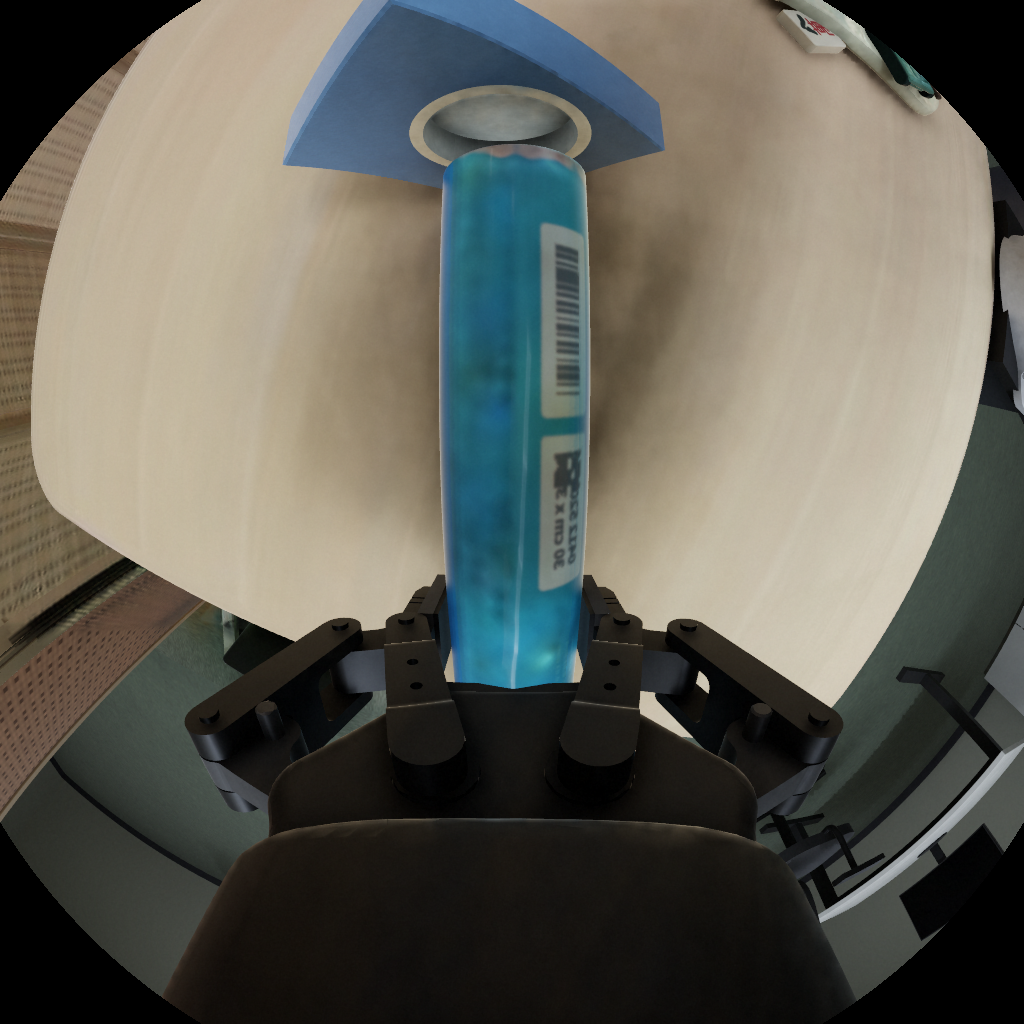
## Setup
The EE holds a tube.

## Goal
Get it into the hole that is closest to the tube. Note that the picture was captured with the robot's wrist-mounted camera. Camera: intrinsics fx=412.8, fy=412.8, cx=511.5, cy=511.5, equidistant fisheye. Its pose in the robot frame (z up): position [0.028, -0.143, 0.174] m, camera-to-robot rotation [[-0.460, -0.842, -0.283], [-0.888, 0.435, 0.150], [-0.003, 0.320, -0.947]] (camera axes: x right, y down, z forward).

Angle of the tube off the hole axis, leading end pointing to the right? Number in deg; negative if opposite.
0

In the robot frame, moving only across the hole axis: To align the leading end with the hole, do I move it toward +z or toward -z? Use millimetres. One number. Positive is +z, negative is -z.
6

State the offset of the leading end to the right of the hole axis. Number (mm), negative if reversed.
4

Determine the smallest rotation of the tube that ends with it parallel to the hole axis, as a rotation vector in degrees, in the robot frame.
[0, 0, 0]

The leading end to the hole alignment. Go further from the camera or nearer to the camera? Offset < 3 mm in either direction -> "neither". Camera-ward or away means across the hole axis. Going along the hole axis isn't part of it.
nearer

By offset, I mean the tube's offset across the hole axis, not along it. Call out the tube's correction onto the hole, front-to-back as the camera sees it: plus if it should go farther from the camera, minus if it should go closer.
-6 mm

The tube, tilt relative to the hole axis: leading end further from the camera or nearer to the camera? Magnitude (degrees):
0 degrees

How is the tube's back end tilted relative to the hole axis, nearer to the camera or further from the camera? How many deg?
0 degrees

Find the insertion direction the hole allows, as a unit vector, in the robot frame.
[0.89, -0.46, 0.00]

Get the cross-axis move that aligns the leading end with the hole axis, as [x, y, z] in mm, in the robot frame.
[1.9, 3.7, 5.7]

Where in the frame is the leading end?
(514, 175)

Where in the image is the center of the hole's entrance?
(500, 136)

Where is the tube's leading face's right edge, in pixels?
(584, 178)

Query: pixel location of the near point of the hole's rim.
(499, 93)

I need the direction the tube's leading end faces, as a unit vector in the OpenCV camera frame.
[0.00, -0.94, -0.33]

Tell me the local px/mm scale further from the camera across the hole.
1.6

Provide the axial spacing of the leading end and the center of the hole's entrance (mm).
12

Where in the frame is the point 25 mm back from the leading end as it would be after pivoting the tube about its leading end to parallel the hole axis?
(514, 246)

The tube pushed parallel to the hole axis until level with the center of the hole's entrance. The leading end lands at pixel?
(514, 145)
